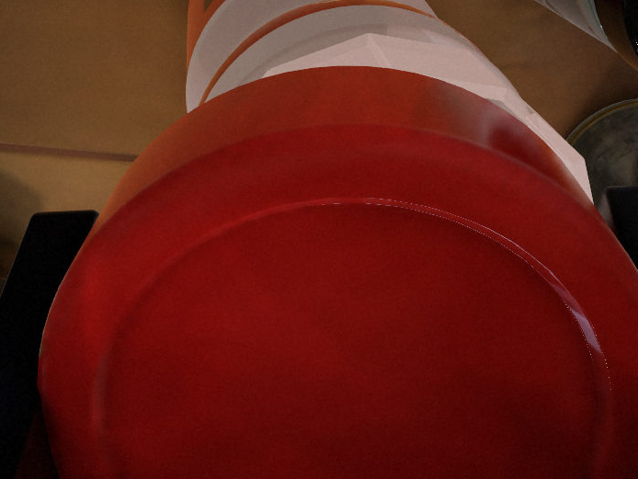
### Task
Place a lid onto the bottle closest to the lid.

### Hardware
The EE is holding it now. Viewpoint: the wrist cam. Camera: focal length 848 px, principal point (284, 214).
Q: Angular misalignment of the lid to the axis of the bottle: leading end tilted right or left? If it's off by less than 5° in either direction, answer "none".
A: right
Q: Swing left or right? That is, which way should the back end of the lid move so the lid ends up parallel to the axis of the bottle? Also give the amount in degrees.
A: right, 6°
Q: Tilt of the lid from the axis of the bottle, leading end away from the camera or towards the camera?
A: away
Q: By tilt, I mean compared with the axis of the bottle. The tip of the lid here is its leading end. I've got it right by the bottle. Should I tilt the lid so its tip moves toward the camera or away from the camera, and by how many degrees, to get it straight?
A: Tip toward the camera, 4°
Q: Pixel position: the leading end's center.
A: (342, 316)
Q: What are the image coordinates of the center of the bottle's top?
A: (396, 273)
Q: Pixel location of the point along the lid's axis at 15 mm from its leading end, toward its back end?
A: (344, 402)
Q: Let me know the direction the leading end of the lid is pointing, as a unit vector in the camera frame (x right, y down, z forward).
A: [0.05, -0.41, 0.91]
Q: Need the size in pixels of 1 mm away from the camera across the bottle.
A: 7.4
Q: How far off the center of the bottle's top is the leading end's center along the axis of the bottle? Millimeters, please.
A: 9 mm
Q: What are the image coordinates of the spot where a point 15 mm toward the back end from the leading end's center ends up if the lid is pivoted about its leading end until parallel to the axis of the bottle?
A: (364, 407)
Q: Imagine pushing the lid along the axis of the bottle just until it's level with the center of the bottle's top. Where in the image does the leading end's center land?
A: (332, 275)
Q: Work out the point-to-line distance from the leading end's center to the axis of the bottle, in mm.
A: 7 mm
